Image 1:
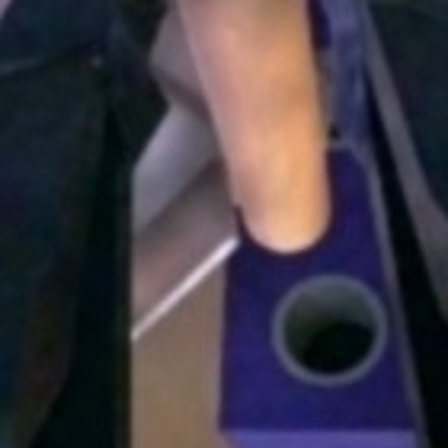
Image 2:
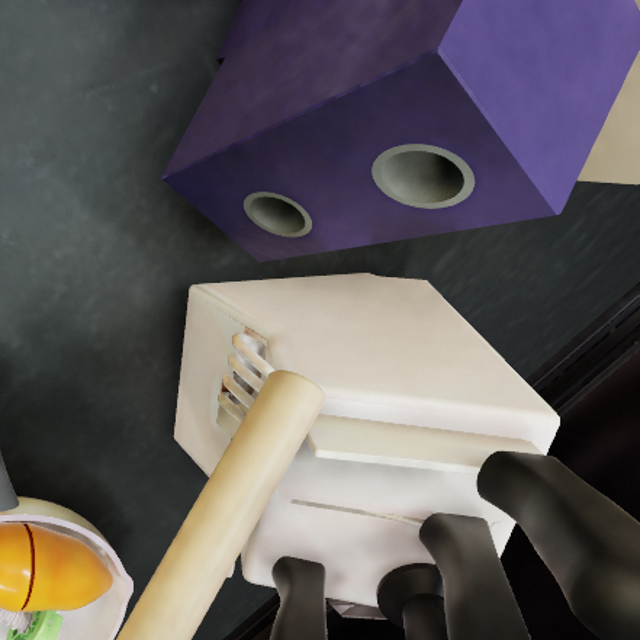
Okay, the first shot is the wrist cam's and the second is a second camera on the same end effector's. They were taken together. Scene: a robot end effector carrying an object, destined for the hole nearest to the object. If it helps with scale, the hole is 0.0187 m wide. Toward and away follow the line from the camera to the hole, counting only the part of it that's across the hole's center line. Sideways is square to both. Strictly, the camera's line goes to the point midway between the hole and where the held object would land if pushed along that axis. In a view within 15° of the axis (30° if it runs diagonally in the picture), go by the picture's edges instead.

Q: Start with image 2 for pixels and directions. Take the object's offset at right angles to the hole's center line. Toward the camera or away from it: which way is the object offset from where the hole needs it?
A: Away
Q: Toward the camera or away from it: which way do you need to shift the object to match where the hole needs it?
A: Toward
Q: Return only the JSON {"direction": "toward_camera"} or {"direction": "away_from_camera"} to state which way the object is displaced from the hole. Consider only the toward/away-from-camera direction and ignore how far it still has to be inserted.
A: {"direction": "away_from_camera"}
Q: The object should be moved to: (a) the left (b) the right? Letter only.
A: b
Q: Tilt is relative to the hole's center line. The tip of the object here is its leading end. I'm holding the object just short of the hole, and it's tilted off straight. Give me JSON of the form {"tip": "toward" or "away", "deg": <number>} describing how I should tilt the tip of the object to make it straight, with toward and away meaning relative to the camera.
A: {"tip": "toward", "deg": 3}
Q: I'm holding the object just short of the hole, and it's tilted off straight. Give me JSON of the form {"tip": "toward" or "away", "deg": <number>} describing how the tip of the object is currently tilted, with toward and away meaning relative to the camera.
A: {"tip": "away", "deg": 3}
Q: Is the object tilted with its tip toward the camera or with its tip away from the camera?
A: It's tilted 3° with its tip away from the camera.
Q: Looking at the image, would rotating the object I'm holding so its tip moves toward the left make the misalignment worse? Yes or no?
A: No
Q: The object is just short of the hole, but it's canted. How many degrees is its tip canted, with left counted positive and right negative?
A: -2°
